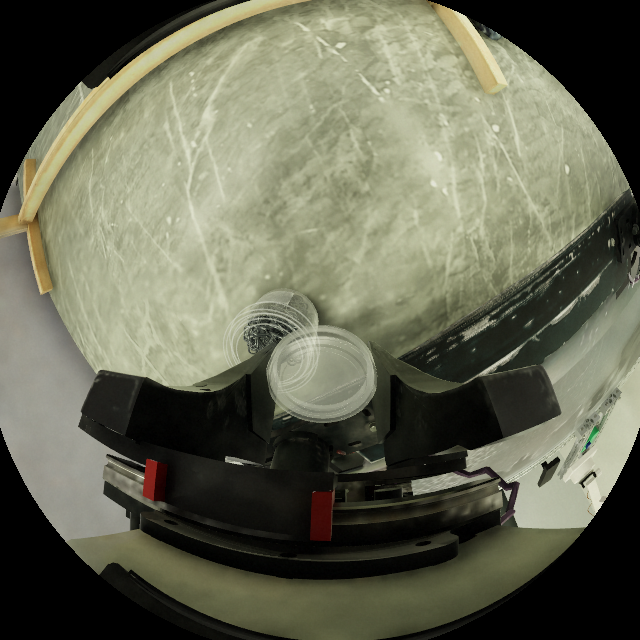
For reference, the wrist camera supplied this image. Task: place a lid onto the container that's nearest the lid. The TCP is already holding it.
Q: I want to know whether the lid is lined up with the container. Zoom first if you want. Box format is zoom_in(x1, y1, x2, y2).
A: zoom_in(120, 240, 450, 570)
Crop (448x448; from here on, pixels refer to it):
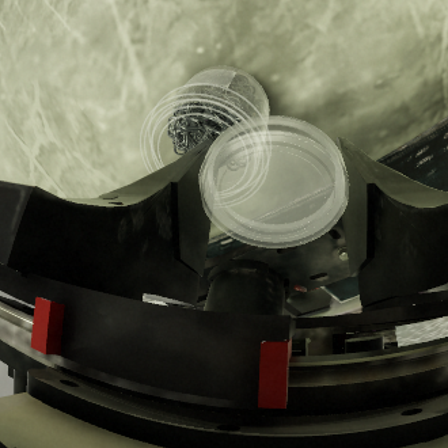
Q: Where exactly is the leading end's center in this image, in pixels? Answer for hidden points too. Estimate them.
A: (274,179)
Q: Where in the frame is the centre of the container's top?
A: (201,157)
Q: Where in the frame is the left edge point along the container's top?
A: (149,141)
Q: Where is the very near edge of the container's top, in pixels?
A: (211,108)
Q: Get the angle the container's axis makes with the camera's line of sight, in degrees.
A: 36 degrees
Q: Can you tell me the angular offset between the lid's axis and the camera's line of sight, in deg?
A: 36 degrees
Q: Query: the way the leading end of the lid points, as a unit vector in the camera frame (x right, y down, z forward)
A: [0.05, -0.39, 0.92]
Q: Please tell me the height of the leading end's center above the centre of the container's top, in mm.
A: 7 mm
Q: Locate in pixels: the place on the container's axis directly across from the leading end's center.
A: (197,166)
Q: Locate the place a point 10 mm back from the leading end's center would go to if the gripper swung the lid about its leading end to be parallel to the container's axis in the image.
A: (272,194)
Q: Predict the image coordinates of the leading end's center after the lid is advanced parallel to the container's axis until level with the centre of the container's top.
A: (274,170)
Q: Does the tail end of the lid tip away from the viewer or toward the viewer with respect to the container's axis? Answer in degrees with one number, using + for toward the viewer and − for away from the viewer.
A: 0
